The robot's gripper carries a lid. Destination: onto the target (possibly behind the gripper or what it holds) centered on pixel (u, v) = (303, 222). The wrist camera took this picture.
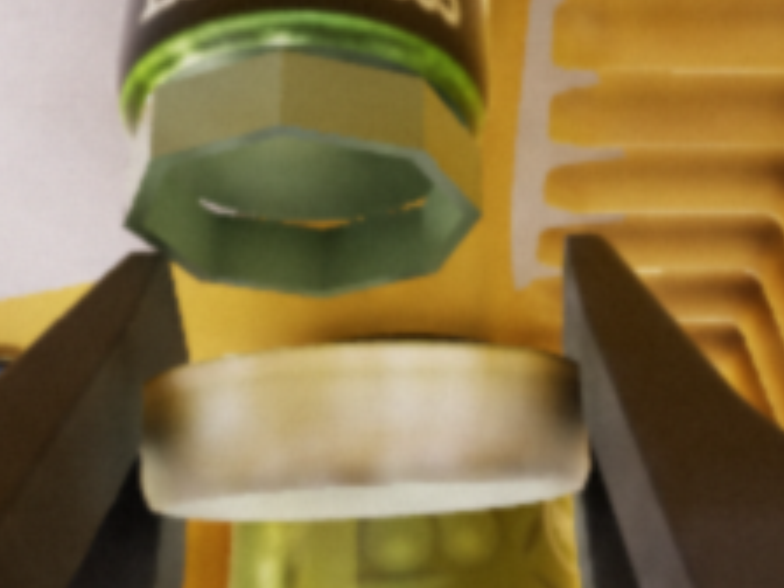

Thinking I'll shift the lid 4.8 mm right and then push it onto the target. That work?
Not yet. That move goes the wrong way. Swing the lid's tail end 2° left and 14° toward the camera, pivoting on its leading end. Move the lid 4.8 mm left. Then slide it straight on.
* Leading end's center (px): (366, 379)
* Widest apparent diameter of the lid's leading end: 445 px
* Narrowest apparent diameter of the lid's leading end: 70 px
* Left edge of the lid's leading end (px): (139, 388)
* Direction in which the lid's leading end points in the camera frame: [-0.06, -0.98, 0.19]
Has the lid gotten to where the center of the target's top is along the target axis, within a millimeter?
No
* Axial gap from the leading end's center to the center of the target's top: 12.9 mm
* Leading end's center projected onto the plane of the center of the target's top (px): (366, 226)
